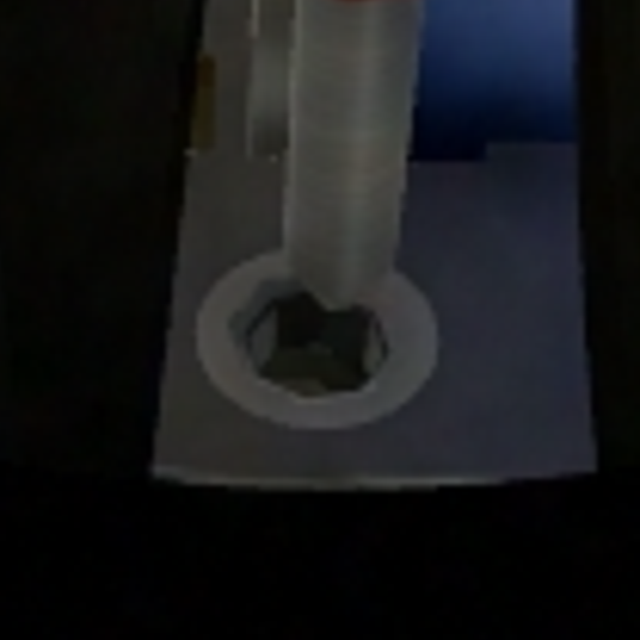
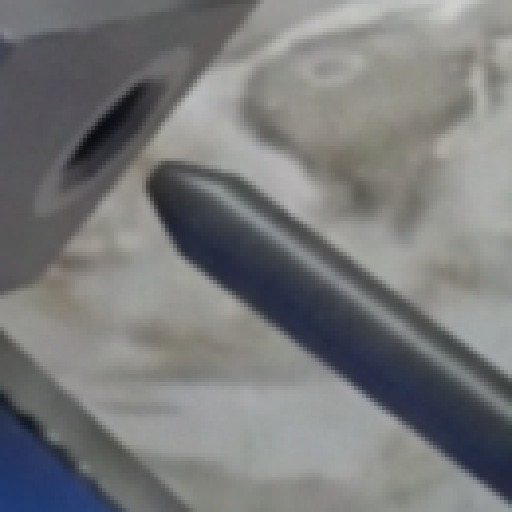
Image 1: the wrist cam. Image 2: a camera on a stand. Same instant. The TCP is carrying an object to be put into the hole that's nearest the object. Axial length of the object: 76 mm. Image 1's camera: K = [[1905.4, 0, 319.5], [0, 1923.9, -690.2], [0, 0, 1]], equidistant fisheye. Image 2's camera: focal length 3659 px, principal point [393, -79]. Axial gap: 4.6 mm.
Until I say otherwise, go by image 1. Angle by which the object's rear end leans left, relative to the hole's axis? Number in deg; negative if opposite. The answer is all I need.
0
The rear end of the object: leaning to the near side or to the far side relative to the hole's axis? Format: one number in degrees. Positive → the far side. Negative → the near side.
-6
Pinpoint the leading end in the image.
[336, 293]
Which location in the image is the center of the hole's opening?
[317, 334]
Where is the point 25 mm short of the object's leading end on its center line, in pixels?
[356, 42]
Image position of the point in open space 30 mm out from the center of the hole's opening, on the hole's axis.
[341, 3]
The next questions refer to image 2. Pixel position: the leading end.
[154, 174]
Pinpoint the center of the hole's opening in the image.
[112, 131]
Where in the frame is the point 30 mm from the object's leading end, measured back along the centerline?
[492, 427]
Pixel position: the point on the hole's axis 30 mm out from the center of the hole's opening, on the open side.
[420, 416]
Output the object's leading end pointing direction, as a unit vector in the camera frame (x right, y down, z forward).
[-0.79, -0.57, 0.23]
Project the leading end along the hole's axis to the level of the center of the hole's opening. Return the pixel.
[108, 131]
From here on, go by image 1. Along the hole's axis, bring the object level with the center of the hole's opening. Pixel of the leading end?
[332, 336]
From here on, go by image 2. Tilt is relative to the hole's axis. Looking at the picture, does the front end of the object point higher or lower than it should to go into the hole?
lower
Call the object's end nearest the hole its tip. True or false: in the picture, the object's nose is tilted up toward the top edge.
False
